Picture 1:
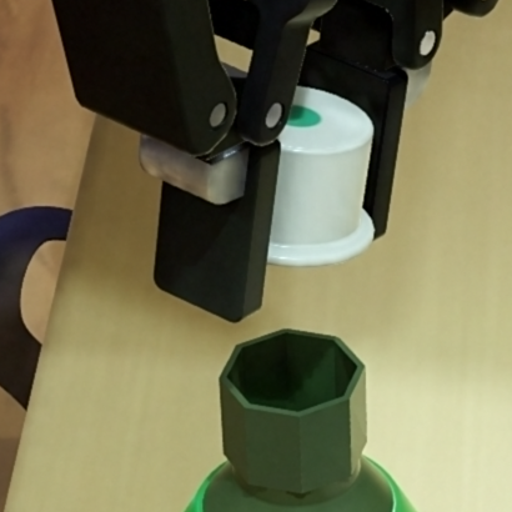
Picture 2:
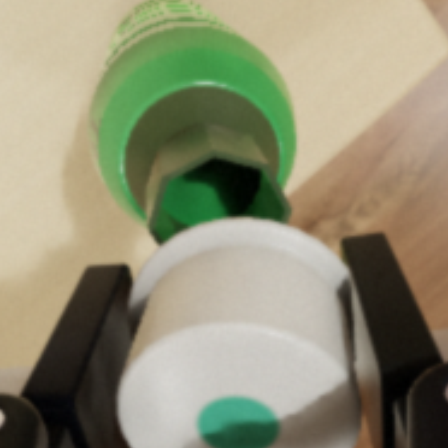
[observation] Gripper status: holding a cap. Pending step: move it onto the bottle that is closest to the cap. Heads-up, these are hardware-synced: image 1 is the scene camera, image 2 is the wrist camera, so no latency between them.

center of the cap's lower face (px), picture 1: (280, 226)
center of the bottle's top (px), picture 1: (292, 371)
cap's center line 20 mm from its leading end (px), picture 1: (293, 132)
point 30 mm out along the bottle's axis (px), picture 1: (287, 248)
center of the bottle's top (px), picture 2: (220, 219)
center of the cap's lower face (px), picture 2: (246, 323)
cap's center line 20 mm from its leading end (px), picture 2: (238, 408)
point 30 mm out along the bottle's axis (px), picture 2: (245, 297)
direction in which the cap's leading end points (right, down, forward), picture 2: [0.01, -0.22, 0.98]
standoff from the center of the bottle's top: 33.8 mm
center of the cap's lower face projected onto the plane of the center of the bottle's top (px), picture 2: (217, 230)
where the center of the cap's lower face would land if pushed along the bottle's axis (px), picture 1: (285, 365)
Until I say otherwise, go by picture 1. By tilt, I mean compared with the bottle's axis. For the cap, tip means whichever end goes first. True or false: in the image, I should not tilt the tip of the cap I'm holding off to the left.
True
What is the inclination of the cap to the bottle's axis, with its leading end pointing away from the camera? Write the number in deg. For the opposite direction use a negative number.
-8
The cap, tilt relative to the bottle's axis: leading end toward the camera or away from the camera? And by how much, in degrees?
toward, 8°
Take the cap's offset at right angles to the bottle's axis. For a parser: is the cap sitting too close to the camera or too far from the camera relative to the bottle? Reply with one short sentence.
It is too far from the camera.
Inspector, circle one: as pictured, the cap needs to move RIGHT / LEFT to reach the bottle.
Right
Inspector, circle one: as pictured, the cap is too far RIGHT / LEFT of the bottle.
Left
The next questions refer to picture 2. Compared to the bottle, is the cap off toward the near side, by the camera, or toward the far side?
Toward the far side, 2.1 mm.
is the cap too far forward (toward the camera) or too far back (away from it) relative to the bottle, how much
too far back, 2.1 mm
